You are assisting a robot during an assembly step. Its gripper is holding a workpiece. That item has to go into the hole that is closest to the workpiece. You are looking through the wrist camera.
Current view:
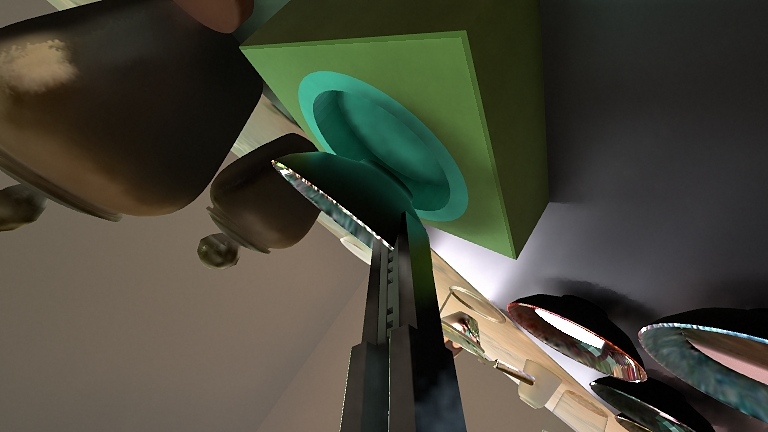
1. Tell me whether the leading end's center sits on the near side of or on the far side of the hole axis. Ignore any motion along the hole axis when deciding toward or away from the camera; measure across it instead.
far side

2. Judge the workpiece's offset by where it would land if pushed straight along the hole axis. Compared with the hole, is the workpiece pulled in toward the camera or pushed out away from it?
Pushed out

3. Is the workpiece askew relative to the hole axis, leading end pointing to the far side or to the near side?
near side

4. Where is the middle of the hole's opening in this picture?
[378, 159]

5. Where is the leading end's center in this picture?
[387, 180]

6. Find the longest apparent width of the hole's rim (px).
169

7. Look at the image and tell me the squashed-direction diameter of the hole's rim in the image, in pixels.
70

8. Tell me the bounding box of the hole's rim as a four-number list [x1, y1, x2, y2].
[313, 90, 450, 211]

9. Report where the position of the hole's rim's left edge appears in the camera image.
[312, 106]

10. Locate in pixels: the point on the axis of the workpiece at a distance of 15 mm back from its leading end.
[367, 205]

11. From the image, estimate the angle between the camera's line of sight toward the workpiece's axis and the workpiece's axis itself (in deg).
76

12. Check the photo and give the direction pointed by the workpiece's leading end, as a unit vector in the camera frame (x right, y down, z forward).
[0.61, -0.78, 0.16]

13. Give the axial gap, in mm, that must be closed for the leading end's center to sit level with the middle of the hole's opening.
4 mm

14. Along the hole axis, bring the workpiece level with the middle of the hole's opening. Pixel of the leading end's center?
[392, 174]

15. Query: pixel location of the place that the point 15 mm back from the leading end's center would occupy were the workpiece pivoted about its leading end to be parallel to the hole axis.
[368, 205]

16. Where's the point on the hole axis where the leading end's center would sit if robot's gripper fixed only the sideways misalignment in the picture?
[373, 165]
